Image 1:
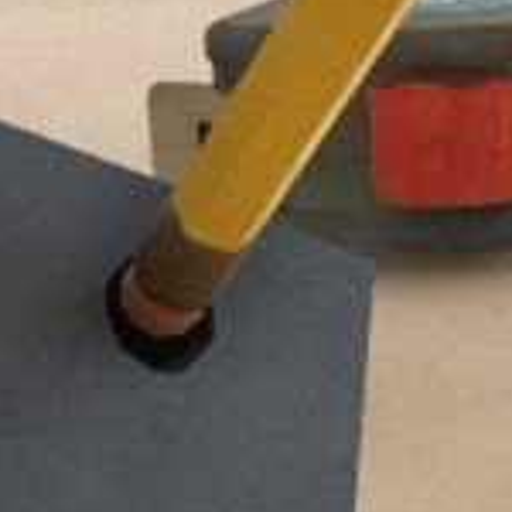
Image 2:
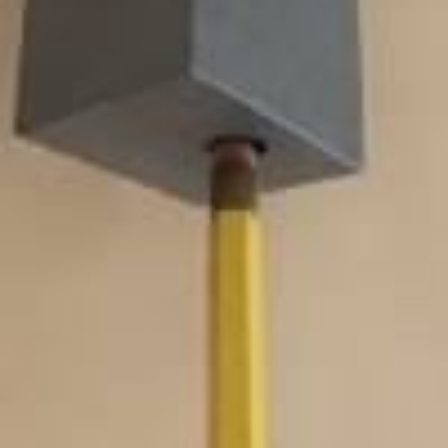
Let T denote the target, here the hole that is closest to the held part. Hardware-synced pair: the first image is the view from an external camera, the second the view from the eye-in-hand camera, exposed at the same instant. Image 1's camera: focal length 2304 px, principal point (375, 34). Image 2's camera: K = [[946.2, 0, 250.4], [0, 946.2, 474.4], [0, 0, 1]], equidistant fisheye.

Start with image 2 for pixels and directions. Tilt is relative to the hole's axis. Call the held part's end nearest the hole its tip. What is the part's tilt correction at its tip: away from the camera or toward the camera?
The tip needs 18° toward the camera.
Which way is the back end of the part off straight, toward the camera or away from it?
Toward the camera, by 18°.
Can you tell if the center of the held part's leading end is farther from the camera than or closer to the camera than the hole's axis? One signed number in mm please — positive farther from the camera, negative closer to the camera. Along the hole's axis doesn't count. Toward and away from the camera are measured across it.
-1
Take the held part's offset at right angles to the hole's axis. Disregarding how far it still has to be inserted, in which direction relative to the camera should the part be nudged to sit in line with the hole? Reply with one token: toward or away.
away
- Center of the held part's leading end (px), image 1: (158, 301)
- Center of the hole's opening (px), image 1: (161, 310)
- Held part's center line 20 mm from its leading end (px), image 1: (243, 170)
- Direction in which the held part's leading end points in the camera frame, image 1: [-0.39, 0.59, 0.71]
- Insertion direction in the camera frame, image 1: [-0.60, 0.35, 0.72]
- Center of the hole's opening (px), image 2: (235, 148)
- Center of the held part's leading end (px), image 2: (233, 152)
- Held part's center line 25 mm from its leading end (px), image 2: (234, 283)
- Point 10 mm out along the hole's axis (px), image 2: (235, 206)
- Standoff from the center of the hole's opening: 1 mm
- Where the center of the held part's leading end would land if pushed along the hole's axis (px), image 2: (233, 146)
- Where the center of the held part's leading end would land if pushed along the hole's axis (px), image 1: (151, 305)
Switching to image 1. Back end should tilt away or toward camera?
away
